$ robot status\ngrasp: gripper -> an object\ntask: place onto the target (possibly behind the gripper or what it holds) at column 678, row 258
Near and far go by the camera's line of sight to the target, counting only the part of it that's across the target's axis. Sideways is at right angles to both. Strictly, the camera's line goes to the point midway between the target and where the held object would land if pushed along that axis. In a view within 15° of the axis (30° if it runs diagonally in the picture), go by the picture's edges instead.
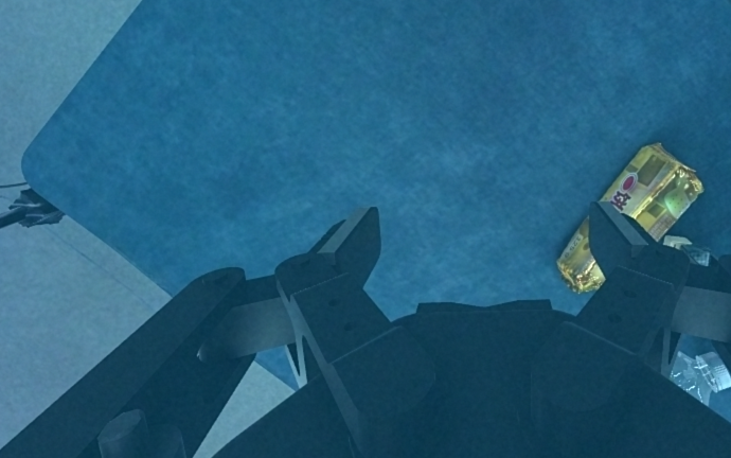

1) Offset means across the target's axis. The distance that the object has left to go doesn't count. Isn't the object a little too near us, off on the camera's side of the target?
No
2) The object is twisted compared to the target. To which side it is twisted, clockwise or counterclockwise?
Counterclockwise
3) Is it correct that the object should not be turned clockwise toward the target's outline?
No
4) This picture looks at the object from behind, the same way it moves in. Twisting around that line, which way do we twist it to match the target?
Clockwise.
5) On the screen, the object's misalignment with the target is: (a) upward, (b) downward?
(a) upward
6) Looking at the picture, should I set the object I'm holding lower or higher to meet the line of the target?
lower
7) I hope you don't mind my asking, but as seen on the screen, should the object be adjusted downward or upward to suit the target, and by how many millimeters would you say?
Downward, 10 mm
